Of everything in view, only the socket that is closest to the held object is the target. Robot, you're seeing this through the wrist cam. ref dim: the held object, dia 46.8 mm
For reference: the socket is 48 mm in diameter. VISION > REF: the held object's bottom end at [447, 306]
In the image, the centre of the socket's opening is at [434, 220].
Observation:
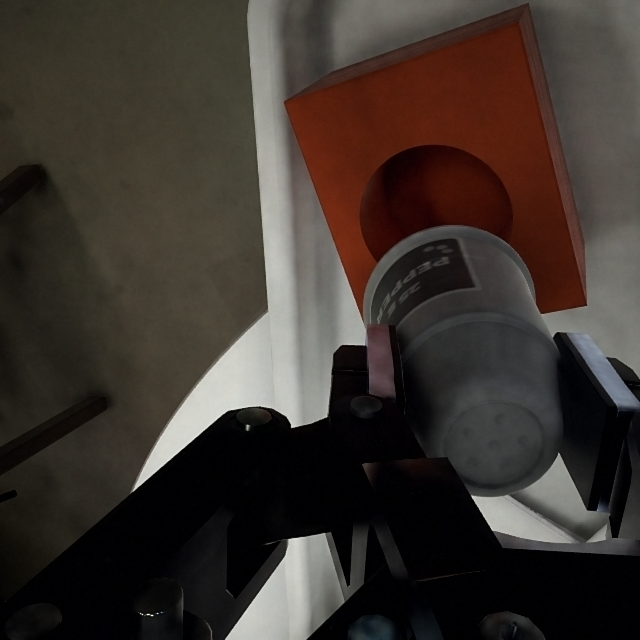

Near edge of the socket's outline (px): [460, 149]
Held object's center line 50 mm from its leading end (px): [476, 391]
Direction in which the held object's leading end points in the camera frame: [0.04, -0.38, 0.92]
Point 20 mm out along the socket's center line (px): [423, 244]
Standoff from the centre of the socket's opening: 35.9 mm
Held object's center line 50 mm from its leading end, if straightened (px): [416, 405]
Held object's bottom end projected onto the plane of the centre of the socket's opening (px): [463, 257]
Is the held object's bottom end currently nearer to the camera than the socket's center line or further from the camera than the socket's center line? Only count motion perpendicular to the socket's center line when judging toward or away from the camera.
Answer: Further
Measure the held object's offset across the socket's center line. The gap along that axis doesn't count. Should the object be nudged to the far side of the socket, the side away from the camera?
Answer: No
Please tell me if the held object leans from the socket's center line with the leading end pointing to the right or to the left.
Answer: Left
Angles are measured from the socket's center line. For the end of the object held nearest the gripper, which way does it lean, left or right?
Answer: right
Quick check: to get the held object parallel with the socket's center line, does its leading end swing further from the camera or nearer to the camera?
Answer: Nearer
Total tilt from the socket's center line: 15 deg
